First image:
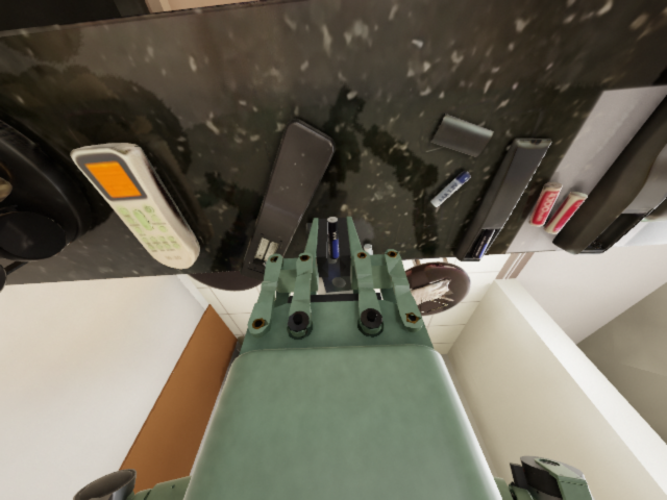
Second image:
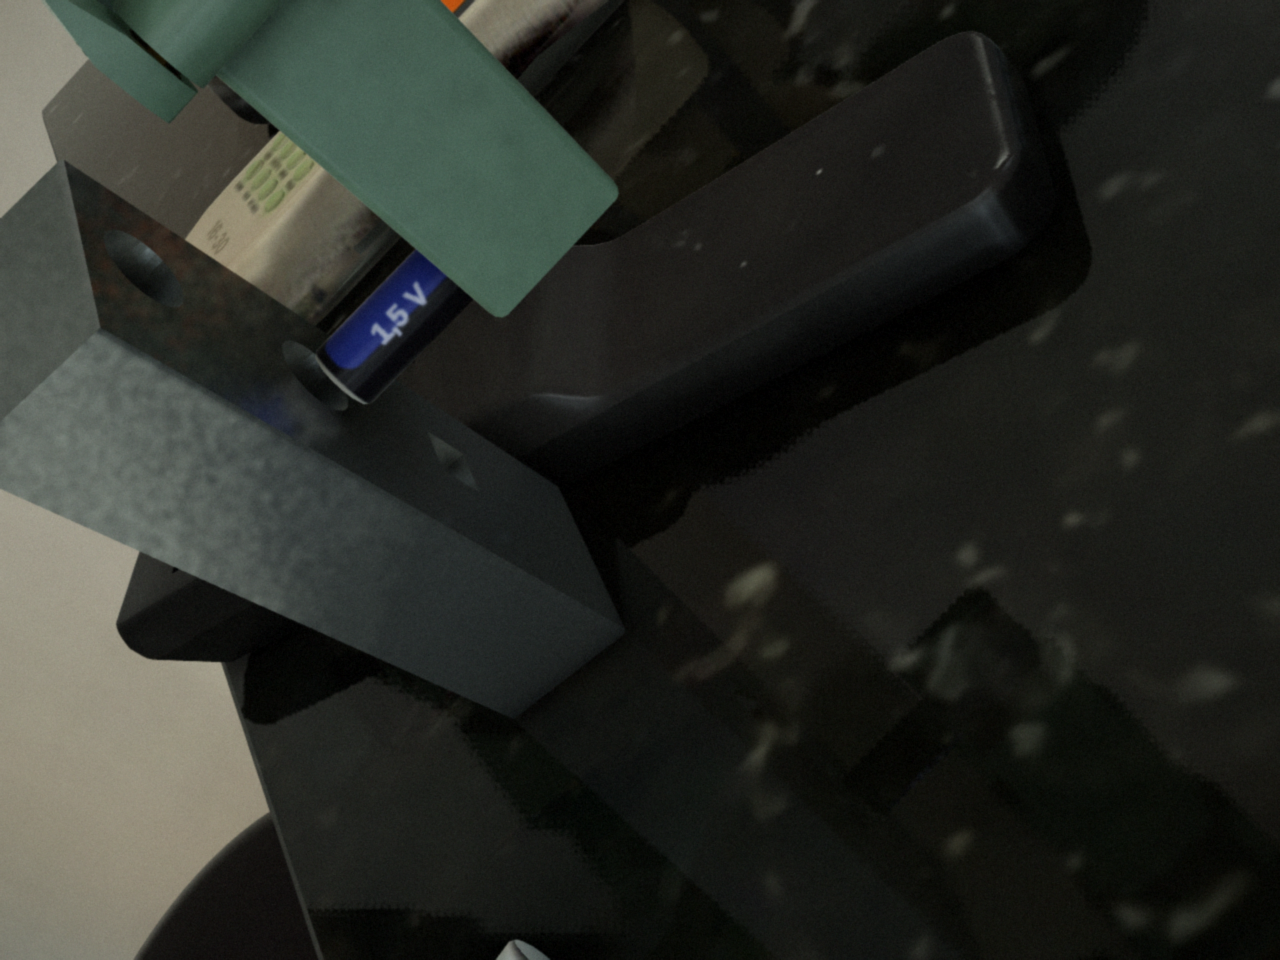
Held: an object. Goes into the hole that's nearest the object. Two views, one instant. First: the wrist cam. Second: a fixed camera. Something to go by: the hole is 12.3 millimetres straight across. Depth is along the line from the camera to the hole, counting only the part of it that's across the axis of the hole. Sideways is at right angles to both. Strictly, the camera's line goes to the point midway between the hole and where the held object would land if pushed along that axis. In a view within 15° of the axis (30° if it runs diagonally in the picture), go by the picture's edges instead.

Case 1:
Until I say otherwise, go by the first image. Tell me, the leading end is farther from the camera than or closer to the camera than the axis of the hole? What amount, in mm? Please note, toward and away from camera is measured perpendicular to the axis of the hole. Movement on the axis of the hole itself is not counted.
farther, 2 mm
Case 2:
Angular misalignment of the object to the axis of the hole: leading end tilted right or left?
right
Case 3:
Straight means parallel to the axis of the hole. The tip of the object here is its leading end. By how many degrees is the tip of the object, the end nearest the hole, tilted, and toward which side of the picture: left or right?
12° to the right
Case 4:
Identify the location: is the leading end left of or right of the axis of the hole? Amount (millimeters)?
right, 3 mm
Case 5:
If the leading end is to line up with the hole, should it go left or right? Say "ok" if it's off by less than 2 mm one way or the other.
left
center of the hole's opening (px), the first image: [330, 259]
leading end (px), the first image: [334, 256]
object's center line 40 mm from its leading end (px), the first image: [332, 222]
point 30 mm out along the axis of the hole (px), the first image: [336, 235]
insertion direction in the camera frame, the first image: [-0.17, 0.76, 0.63]
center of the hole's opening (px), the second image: [315, 375]
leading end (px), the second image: [339, 381]
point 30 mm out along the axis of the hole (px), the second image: [474, 235]
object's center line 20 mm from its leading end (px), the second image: [441, 277]
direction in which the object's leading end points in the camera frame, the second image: [-0.71, 0.70, 0.06]
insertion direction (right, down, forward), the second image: [-0.76, 0.61, 0.24]
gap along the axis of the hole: 3 mm
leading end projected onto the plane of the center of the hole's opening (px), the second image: [325, 393]
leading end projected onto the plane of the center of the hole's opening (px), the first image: [333, 258]
